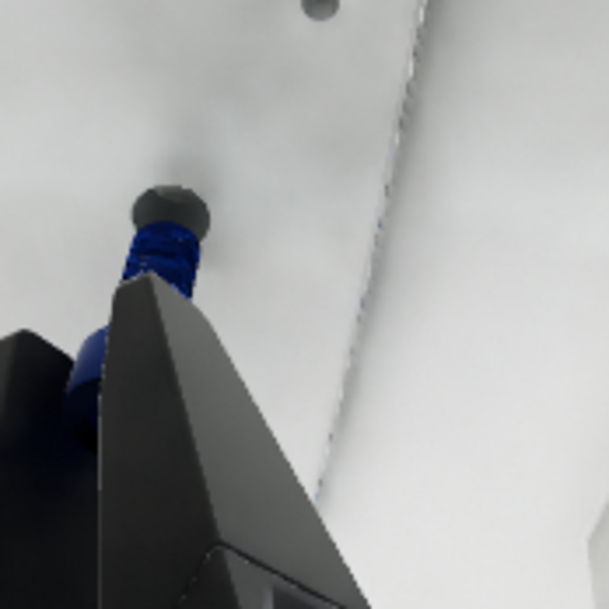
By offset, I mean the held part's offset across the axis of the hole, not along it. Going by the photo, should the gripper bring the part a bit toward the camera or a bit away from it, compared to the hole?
A bit toward the camera, 3.7 mm.

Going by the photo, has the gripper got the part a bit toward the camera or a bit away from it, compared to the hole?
A bit away from the camera, 3.7 mm.
